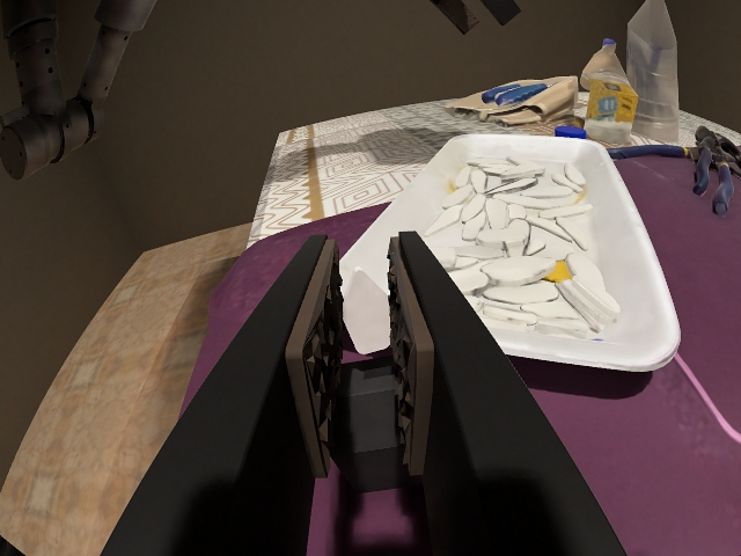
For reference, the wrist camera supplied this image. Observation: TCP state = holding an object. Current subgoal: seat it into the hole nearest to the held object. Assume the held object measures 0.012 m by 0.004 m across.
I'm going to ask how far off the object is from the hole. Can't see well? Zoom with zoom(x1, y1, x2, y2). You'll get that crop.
zoom(230, 250, 440, 460)
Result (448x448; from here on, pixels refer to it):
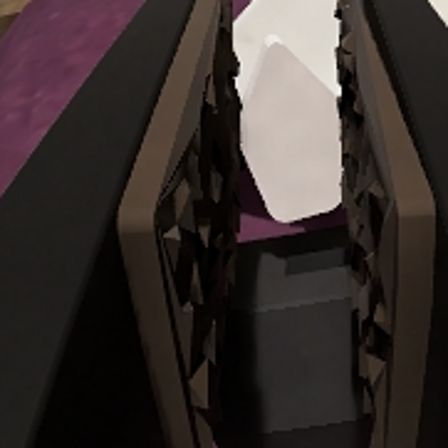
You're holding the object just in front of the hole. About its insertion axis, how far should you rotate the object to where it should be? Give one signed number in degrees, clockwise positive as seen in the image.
+9°
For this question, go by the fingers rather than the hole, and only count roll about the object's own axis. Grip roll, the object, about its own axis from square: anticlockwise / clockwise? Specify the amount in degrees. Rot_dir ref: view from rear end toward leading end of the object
anticlockwise, 9 deg
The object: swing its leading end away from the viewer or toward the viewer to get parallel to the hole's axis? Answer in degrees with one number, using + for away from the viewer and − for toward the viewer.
-9
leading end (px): (305, 210)
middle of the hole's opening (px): (342, 256)
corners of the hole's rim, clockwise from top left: (286, 257), (396, 237), (402, 255), (284, 276)
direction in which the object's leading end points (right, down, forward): [0.16, 0.95, 0.26]
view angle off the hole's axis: 68 deg
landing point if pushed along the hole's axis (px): (316, 262)
